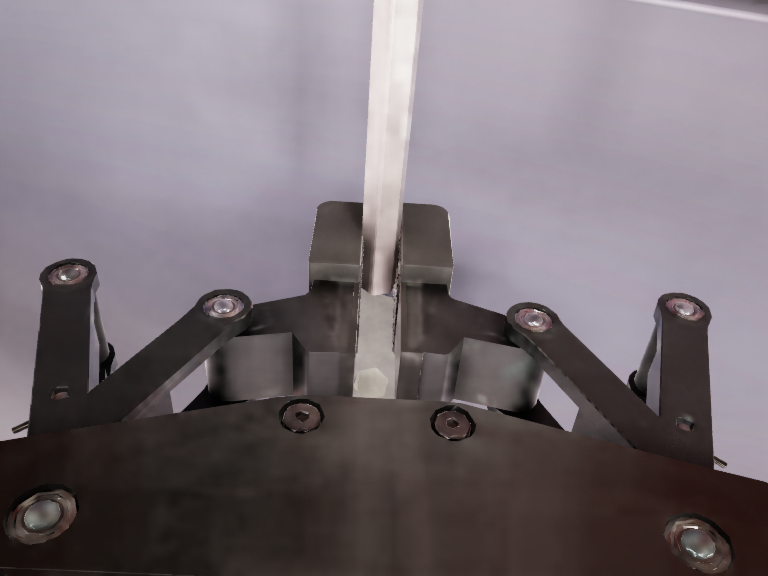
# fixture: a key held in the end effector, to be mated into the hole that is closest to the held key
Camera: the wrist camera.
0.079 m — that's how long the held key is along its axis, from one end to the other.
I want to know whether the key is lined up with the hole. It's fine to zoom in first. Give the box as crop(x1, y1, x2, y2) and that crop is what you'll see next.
crop(240, 140, 580, 480)
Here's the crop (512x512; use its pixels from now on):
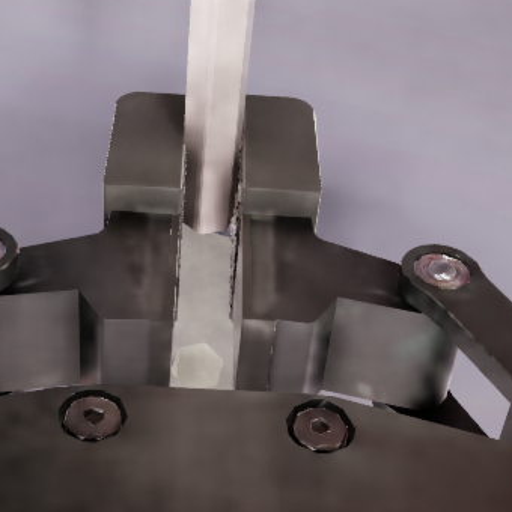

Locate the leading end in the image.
[206, 217]

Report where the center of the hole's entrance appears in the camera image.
[197, 366]

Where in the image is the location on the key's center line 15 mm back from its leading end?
[214, 111]

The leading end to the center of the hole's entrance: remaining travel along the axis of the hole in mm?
34.1 mm

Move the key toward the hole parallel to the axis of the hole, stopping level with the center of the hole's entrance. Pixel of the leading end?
[196, 339]

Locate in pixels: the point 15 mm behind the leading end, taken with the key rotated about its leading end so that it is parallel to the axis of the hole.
[212, 142]

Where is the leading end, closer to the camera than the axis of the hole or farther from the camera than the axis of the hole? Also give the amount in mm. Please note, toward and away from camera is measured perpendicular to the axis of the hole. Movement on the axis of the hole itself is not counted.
3.9 mm farther

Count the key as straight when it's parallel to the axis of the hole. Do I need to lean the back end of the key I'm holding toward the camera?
Yes.

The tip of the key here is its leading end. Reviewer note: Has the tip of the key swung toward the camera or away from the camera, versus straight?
The tip has swung 16° toward the camera.
